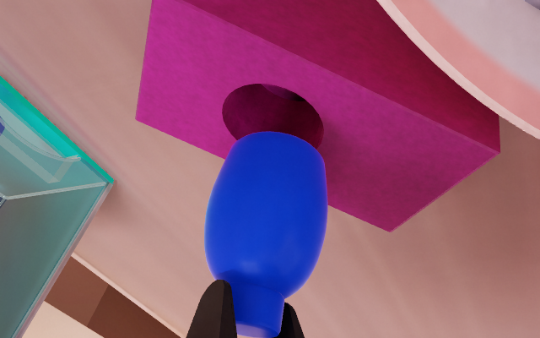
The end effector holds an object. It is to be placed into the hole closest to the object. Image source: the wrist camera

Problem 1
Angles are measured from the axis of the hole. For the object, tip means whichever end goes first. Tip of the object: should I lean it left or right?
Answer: Right.
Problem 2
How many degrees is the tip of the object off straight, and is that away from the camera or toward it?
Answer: 4°, toward the camera
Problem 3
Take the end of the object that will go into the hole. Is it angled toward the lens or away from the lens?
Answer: Toward the lens
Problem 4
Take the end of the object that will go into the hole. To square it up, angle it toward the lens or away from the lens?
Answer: Away from the lens
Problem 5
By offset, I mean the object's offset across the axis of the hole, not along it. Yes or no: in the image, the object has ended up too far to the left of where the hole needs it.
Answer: No
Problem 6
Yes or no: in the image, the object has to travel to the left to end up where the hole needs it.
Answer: Yes
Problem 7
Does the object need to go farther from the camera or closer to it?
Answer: Farther from the camera, by 2.9 mm.
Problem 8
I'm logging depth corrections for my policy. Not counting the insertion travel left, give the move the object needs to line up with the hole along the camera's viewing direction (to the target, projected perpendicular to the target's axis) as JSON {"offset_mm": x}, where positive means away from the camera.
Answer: {"offset_mm": 2.9}
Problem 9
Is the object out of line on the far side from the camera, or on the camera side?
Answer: On the camera side, 2.9 mm.
